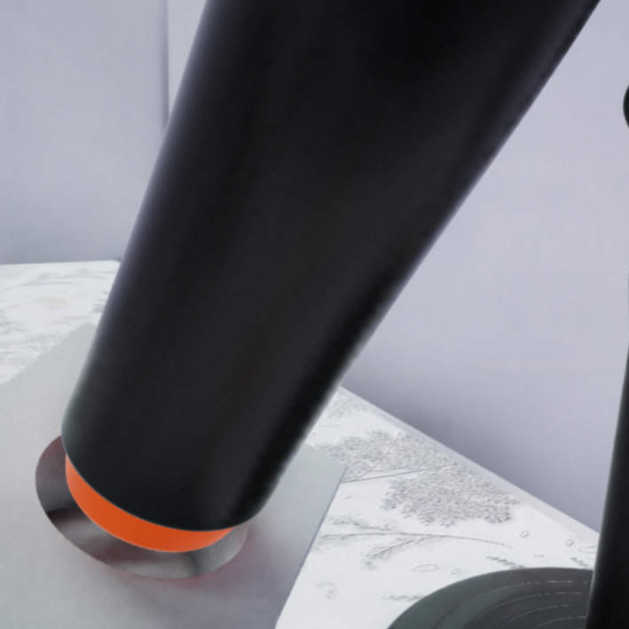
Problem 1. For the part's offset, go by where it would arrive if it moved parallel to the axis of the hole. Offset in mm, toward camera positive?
2 mm
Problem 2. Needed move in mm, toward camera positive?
-2 mm
